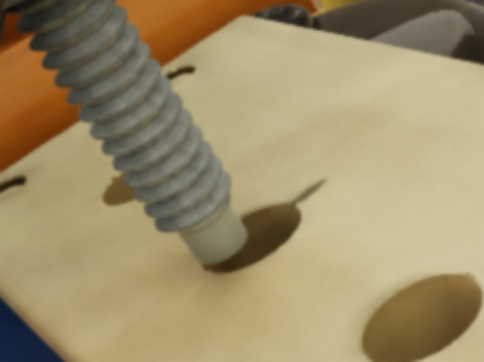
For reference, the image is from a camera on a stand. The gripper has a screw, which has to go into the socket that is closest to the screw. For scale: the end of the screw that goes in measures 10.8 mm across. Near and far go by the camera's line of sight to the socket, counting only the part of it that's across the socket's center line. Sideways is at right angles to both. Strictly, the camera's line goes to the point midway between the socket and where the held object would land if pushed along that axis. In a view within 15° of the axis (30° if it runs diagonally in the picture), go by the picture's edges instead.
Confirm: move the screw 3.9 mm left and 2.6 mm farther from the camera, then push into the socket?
No. That move goes the wrong way. Tilt the screw's tail end 4 deg farther from the camera, pivoting on its lower end. Move the screw 3.9 mm right and 2.6 mm farther from the camera. Then guide it straight in.
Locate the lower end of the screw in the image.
[223, 247]
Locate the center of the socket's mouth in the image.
[251, 236]
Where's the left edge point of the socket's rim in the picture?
[204, 265]
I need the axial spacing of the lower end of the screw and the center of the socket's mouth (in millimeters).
2.0
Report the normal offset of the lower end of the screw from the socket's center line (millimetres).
4.6
